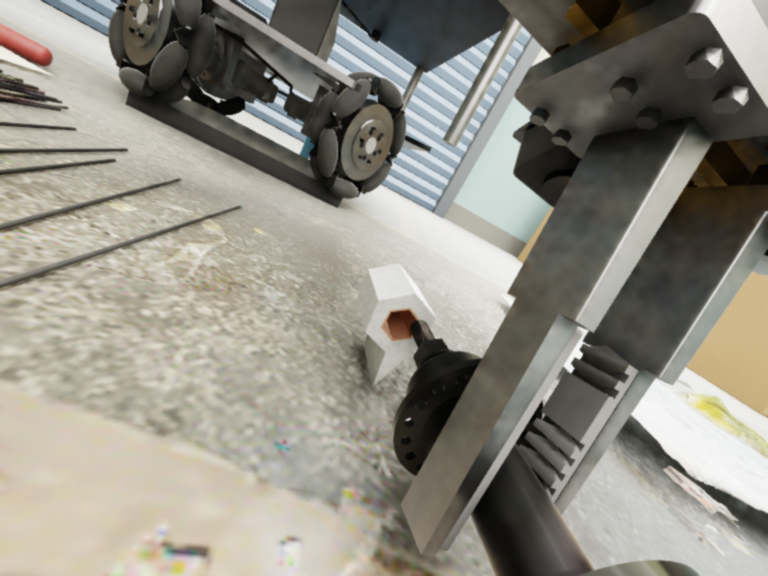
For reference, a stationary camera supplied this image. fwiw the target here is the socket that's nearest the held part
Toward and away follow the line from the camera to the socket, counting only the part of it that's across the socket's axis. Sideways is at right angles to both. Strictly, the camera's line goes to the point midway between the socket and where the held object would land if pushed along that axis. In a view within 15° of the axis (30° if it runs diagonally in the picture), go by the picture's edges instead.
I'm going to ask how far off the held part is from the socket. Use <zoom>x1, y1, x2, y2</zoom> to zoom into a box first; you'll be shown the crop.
<zoom>370, 290, 490, 410</zoom>
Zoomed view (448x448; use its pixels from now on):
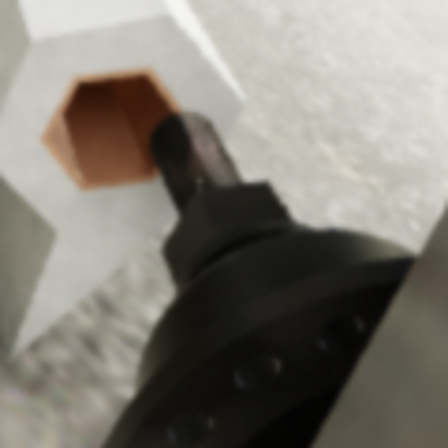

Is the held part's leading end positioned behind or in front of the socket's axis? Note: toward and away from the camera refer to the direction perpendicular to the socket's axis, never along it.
Behind

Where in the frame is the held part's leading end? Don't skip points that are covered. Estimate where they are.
(180, 136)

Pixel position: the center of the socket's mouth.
(115, 130)

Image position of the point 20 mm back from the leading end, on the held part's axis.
(232, 240)

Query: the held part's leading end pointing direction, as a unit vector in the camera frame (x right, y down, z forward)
[-0.17, -0.40, 0.90]

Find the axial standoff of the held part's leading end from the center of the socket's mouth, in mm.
1.5 mm

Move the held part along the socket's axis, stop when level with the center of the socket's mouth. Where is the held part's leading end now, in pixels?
(177, 130)
